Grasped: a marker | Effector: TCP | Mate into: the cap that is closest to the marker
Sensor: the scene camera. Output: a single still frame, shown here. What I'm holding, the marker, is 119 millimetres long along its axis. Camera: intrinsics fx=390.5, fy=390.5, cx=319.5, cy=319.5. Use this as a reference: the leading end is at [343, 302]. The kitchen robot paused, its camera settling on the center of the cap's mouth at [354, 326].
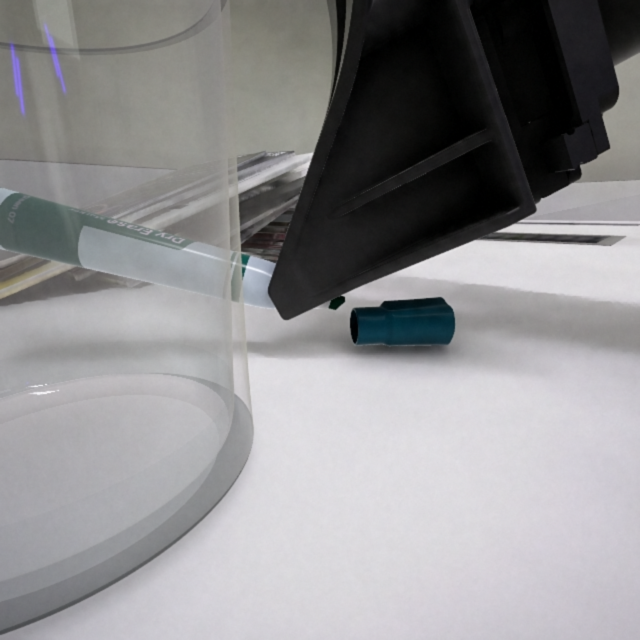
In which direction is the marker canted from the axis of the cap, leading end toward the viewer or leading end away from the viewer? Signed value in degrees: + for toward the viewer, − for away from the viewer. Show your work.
If it were straight, the marker would be seen about 78° from end-on
It's seen about 80° from end-on
Its tail end leans 80 - 78 = 2° away from the viewer, so its leading end points toward the viewer
So: 2

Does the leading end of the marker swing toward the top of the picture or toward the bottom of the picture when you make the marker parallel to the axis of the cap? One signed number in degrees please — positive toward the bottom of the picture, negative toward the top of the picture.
-16

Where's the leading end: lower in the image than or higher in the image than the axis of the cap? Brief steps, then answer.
Leading end at [343, 302], cap at [354, 326]
Gap along the axis ≈ 3.8 mm
Pushed straight in, it lands at [354, 302]
Its miss has a component of 24.7 px toward the top of the picture
Scale that way ≈ 2.75 px/mm
Offset = 24.7 / 2.75 = 9.0 mm
So: Higher

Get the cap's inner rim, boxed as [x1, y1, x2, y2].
[350, 309, 358, 343]

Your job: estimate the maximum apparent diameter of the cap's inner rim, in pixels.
34

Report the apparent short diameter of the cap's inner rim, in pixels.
8

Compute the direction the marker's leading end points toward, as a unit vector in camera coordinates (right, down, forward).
[0.96, 0.23, 0.12]

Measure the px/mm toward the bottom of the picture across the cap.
2.7

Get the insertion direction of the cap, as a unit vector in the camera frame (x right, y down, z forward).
[0.99, -0.05, 0.14]

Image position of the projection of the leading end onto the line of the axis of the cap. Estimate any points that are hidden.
[343, 327]

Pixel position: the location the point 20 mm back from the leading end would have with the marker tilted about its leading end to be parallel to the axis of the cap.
[288, 304]
